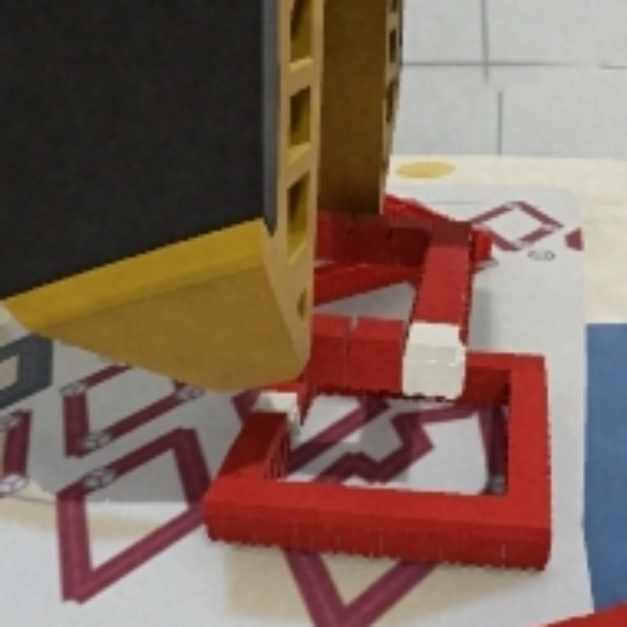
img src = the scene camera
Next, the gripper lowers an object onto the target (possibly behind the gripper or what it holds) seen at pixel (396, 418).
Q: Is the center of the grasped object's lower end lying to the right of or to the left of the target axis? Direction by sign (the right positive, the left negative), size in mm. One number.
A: -14.7
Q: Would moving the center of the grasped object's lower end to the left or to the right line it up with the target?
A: Right
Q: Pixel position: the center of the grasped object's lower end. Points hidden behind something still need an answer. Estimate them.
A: (306, 302)
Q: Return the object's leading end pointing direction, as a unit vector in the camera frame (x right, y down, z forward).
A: [0.04, 0.84, 0.54]
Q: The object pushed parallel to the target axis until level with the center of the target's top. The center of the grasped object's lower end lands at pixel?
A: (314, 390)
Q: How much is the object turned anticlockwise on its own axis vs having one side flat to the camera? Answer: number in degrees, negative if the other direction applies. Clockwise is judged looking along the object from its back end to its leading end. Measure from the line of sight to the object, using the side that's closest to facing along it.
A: -14
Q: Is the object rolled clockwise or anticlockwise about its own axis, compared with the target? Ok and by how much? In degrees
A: 1° clockwise
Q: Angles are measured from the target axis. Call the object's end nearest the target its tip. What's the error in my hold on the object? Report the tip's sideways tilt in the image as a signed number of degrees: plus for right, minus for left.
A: -3°
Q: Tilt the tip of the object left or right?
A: Right
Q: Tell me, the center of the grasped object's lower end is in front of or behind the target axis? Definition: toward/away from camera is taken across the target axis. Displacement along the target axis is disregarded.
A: Behind
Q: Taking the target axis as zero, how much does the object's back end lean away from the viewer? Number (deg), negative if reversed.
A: -1
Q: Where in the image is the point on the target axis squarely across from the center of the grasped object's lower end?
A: (393, 325)
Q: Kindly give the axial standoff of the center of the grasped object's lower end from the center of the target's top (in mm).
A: 18.1
